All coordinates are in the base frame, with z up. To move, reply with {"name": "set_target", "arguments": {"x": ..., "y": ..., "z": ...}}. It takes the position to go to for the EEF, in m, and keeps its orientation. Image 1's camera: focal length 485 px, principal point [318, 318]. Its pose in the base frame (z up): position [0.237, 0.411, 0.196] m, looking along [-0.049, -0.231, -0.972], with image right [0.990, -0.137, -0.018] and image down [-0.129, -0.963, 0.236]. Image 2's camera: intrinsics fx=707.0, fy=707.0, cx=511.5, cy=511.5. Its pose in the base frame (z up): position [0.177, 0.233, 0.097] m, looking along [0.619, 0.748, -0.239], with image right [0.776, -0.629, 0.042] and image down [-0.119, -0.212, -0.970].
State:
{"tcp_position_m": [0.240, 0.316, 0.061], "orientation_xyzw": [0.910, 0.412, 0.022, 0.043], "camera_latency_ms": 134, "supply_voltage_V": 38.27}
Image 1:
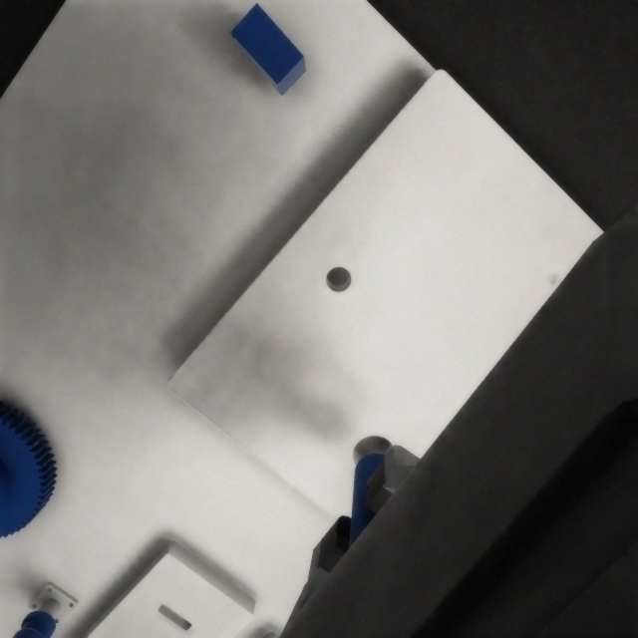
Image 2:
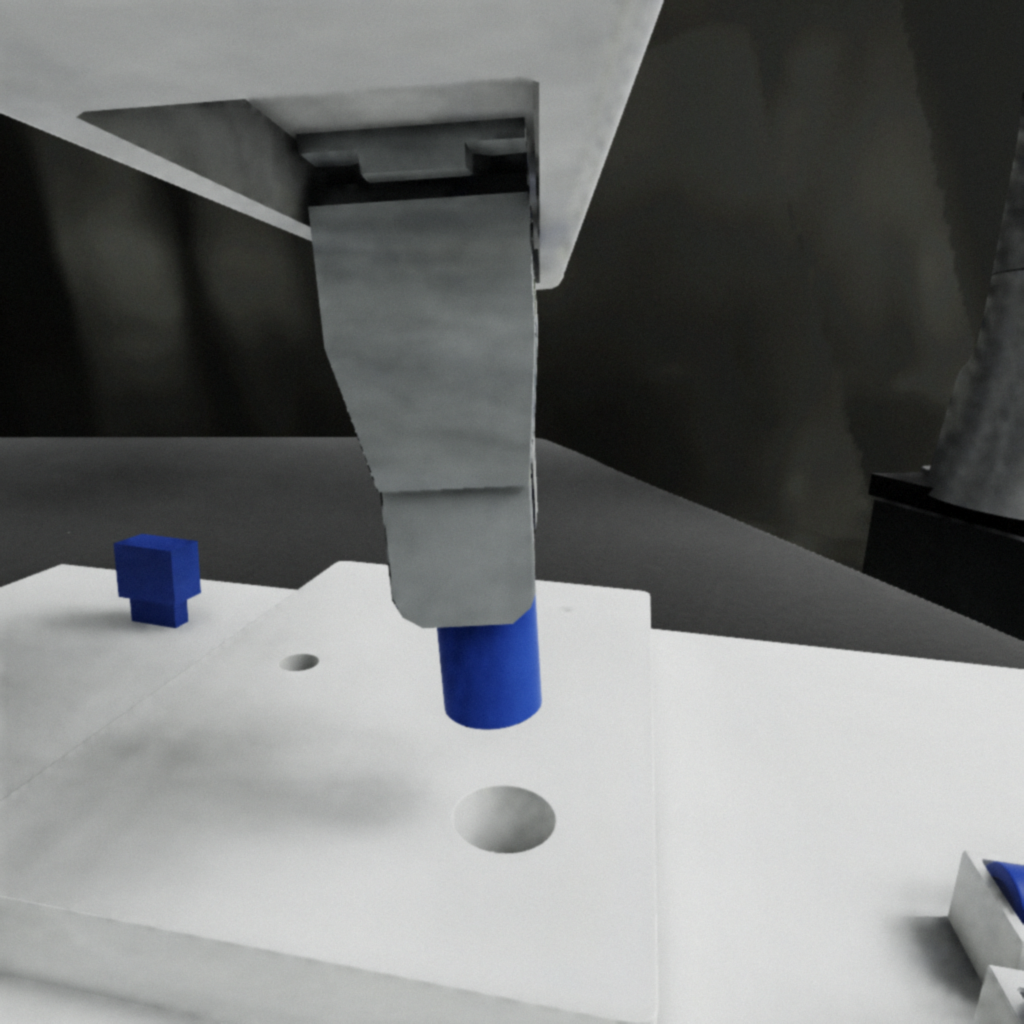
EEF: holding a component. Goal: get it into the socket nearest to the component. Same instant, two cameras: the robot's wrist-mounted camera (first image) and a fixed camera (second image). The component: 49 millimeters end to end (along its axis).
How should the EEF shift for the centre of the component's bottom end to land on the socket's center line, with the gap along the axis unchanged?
{"name": "set_target", "arguments": {"x": 0.240, "y": 0.312, "z": 0.061}}
